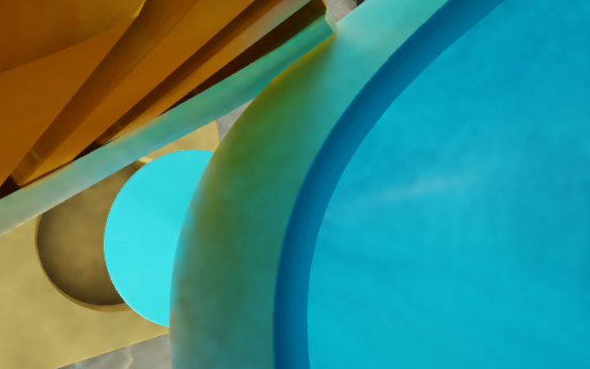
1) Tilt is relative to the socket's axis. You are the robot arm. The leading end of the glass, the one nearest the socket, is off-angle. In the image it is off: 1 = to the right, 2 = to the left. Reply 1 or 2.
1
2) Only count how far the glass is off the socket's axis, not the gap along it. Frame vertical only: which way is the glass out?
Toward the bottom
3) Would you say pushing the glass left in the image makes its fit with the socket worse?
No
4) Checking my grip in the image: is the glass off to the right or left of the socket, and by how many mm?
Right, 24.0 mm
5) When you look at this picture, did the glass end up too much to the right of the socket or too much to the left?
right
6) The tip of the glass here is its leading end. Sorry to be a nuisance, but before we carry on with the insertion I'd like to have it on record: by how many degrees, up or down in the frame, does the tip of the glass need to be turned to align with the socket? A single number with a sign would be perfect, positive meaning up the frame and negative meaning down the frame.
-7°
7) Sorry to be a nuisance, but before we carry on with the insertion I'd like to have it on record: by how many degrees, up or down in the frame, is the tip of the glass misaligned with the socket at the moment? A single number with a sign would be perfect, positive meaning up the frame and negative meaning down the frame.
+7°
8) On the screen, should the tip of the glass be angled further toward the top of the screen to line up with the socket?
No
